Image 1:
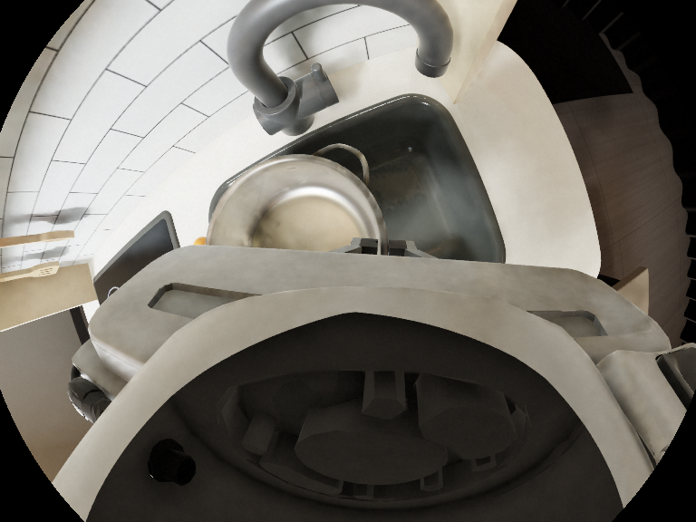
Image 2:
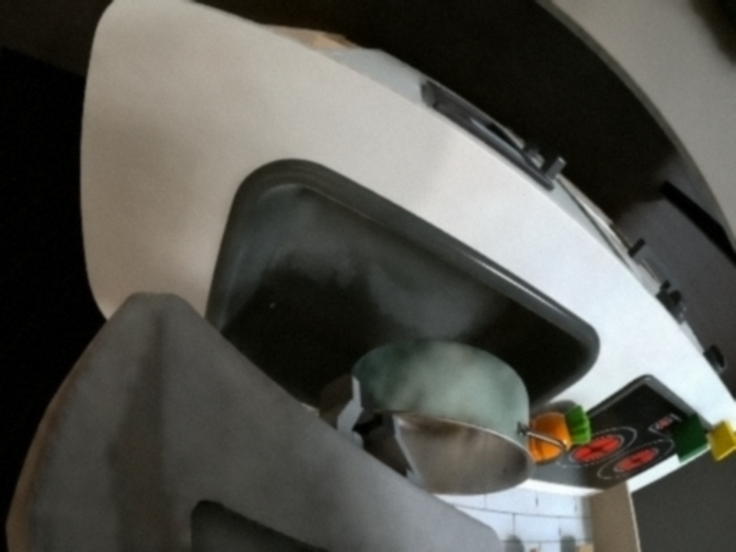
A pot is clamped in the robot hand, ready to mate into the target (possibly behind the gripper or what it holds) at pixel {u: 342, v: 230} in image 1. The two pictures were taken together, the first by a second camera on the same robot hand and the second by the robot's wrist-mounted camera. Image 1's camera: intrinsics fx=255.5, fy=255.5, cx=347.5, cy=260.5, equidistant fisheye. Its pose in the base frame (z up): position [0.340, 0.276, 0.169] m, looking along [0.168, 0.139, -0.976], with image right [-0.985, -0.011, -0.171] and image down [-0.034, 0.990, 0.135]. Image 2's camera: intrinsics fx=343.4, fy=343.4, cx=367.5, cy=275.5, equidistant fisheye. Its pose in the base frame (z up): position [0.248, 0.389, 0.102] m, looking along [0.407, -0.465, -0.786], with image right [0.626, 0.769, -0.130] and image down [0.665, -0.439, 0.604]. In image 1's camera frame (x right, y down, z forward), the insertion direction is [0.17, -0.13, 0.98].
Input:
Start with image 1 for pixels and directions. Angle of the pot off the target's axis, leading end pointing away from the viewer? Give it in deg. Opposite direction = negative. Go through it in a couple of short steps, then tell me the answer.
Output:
If it were straight, the pot would be seen about 20° from end-on
It's seen about 16° from end-on
Its back end leans 20 - 16 = 4° toward the viewer, so its leading end points away from the viewer
Answer: 4

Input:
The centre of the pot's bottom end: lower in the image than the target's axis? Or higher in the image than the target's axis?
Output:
lower

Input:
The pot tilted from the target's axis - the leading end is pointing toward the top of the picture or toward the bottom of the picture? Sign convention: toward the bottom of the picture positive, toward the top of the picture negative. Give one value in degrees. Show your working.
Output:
Leading end at [307, 253]
10 mm back along its center line: [304, 252]
If it were straight, that would be at [303, 254]
The difference has a component of 1.8 px toward the top of the picture
At about 1.33 px/mm, that's 1.8 / 1.33 = 1.4 mm
Its back end leans asin(1.4 / 10) = 8° that way, so its leading end points toward the bottom of the picture
Answer: 8

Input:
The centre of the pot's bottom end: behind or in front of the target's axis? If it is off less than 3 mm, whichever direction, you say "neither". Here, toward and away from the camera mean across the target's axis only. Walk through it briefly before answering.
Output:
Image 1: leading end at [307, 253], target at [342, 230]
Image 2: leading end at [438, 388], target at [392, 365]
Let g be the gap along the axis, d the offset away from image 1's camera, and s the offset downward in image 1
s ≈ 11.1 mm
In image 1 it looks 28.6 mm out along the axis: 0.19 g + 0.97 d - 0.14 s = 28.6
In image 2 it looks 11.8 mm out along the axis: 0.79 g + 0.36 d - 0.49 s = 11.8
Solving: g = 8.4 mm, d = 29.4 mm
Answer: behind
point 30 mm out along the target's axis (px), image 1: [333, 231]
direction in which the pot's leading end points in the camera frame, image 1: [0.11, 0.01, 0.99]
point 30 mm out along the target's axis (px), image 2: [388, 406]
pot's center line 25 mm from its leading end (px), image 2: [432, 423]
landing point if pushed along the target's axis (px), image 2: [438, 377]
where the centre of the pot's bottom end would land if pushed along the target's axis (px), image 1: [311, 252]

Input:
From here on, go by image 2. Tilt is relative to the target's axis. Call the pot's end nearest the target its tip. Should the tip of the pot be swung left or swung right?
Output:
It should be swung left.

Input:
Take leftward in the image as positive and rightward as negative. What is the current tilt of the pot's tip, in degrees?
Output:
-9°
